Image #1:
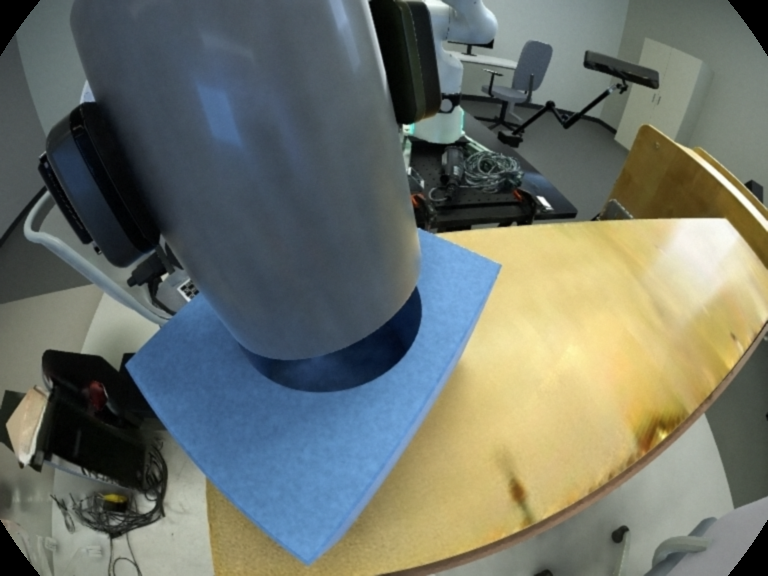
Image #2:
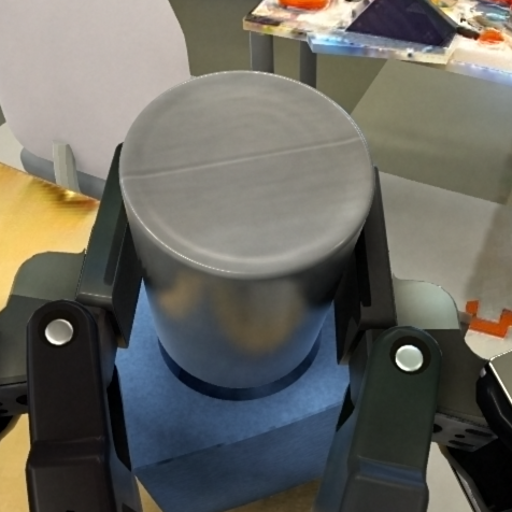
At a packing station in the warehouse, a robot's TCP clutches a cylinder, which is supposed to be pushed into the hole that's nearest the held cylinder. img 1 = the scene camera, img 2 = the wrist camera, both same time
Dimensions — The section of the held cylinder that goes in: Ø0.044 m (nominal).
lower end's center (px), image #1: [318, 275]
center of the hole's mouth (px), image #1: [324, 302]
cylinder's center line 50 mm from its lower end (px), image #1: [221, 33]
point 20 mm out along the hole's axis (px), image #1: [312, 236]
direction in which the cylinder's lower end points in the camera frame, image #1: [0.21, 0.71, 0.67]
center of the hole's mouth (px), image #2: [238, 327]
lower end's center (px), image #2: [236, 308]
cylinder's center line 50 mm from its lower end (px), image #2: [247, 200]
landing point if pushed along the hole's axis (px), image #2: [239, 328]
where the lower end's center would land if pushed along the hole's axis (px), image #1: [323, 302]
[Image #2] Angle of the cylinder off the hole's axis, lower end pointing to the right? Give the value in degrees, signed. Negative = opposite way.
-5
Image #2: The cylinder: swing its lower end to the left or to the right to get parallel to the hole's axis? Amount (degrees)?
right, 5 degrees
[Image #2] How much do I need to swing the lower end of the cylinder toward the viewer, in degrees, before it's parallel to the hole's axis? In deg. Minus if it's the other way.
14
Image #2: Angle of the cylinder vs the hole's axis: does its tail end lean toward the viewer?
yes
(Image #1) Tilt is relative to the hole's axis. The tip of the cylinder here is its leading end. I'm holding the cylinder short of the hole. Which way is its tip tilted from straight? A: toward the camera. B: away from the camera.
A
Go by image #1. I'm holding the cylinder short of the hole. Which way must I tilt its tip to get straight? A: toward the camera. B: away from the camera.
B
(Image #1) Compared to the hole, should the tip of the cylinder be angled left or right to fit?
Left.
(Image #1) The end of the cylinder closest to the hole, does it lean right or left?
It leans right.
